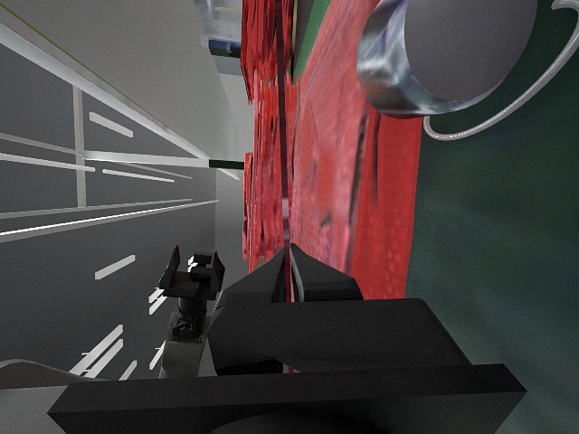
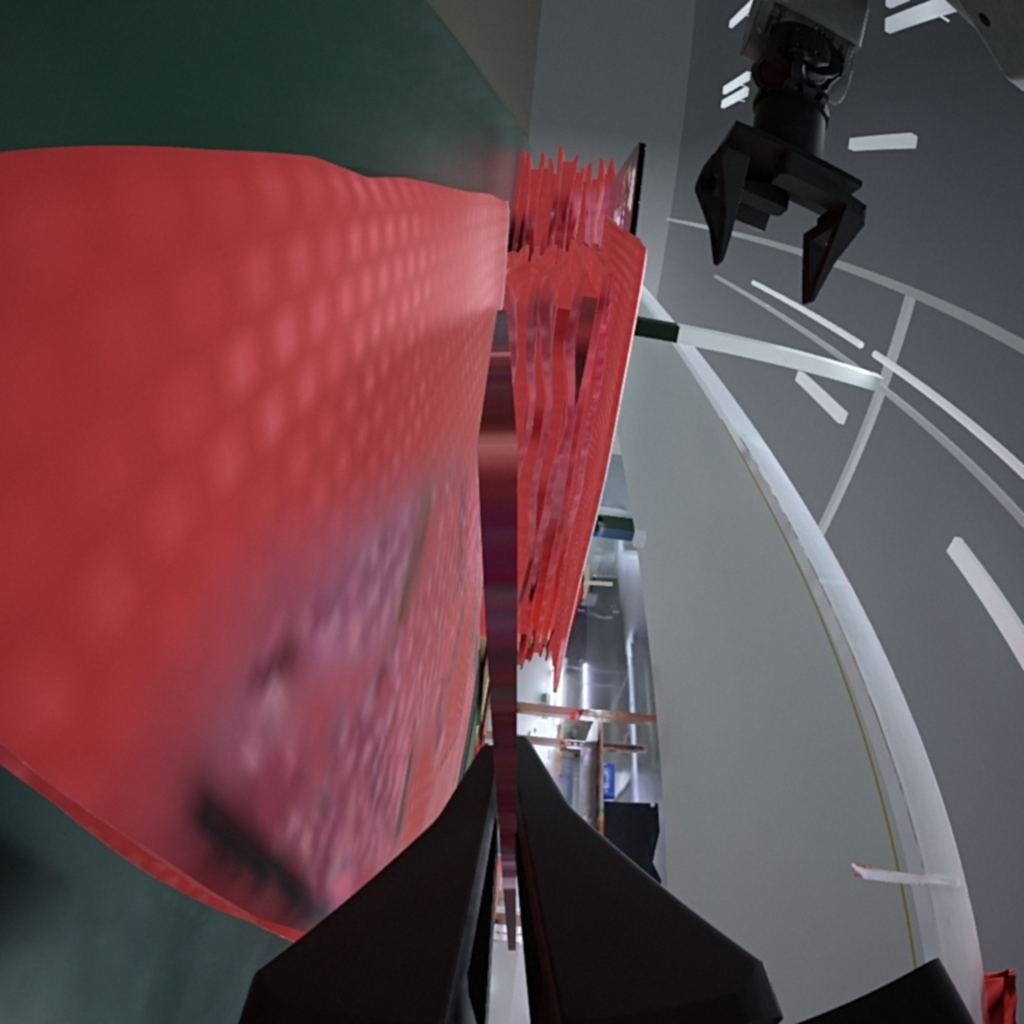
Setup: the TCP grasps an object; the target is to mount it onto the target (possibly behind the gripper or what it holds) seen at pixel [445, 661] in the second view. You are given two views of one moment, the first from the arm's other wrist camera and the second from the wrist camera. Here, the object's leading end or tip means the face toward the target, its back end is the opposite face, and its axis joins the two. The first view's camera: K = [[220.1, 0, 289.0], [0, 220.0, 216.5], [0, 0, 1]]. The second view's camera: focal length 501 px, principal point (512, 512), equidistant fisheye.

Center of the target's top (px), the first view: (308, 197)
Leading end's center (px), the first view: (287, 186)
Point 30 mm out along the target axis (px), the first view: (276, 195)
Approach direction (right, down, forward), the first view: [0.99, 0.04, 0.13]
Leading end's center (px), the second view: (501, 679)
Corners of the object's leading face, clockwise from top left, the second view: (497, 289), (505, 707), (508, 953), (477, 460)
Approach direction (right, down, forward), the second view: [-0.99, -0.13, 0.04]
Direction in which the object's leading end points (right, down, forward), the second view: [-1.00, 0.01, -0.01]
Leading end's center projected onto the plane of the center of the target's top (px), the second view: (447, 671)
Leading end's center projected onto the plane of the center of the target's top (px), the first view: (308, 188)

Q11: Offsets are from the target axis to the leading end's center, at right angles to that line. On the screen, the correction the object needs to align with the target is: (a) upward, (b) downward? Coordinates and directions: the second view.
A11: (a) upward

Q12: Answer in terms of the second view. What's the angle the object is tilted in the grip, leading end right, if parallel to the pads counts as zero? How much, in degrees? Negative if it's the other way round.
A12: -90

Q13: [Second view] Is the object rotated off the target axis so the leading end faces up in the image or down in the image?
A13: Down

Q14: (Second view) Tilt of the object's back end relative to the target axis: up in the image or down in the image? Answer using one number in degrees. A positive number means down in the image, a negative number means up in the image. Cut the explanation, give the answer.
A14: -8

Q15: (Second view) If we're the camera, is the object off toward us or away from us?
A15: away from us

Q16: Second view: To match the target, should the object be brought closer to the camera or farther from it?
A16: Closer

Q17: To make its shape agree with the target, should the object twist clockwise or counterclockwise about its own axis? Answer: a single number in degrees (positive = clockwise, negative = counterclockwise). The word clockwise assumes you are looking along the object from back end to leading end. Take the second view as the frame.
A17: -4

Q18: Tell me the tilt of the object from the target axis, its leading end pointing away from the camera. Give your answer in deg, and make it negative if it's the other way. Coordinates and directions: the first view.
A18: -7

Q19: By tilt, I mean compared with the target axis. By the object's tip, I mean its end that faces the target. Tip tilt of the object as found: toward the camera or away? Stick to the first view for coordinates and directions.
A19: As found, the tip is tilted 7° toward the camera.

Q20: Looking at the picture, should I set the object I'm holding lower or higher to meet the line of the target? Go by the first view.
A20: lower

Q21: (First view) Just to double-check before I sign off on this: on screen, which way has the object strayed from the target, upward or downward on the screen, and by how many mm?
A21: Upward, 8.8 mm
